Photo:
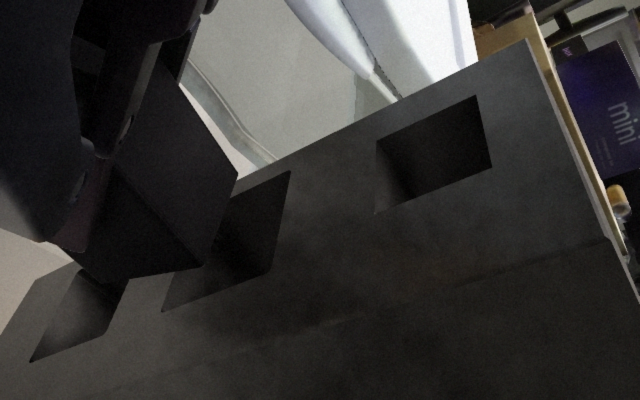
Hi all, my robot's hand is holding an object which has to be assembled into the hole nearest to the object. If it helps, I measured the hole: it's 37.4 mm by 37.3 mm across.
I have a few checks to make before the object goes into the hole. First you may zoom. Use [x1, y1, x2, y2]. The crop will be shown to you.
[30, 90, 340, 400]
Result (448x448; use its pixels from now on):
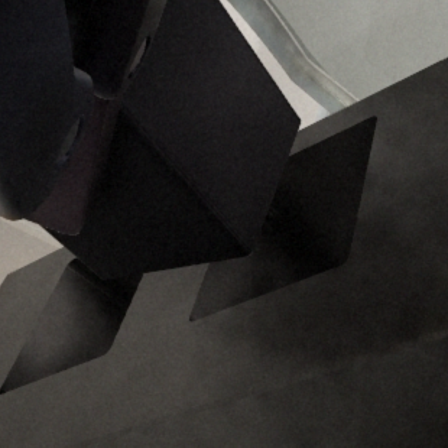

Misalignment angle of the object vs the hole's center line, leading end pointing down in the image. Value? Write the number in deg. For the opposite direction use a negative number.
7

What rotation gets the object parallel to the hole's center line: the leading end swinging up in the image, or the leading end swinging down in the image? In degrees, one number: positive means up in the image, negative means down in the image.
7

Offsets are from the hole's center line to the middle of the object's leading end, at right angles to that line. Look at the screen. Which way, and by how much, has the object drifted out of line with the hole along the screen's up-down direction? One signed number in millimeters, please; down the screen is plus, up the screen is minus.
+7.6 mm

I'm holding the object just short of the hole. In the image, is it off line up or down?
down

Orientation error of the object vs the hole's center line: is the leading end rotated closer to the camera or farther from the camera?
farther

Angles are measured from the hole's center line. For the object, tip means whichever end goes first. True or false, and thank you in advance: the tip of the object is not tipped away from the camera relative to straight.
False

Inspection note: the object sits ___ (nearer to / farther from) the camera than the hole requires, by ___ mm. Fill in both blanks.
Farther from, 8.8 mm

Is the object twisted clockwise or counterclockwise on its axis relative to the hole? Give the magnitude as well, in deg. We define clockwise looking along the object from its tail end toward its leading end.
clockwise, 4°

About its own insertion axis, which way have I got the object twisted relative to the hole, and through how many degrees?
Clockwise, through 4 degrees.

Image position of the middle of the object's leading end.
(207, 199)

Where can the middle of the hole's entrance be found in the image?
(285, 214)

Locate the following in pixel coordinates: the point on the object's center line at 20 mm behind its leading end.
(141, 124)

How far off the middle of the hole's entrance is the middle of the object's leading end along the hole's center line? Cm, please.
0.99 cm

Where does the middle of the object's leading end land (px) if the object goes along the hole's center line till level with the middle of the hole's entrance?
(242, 230)
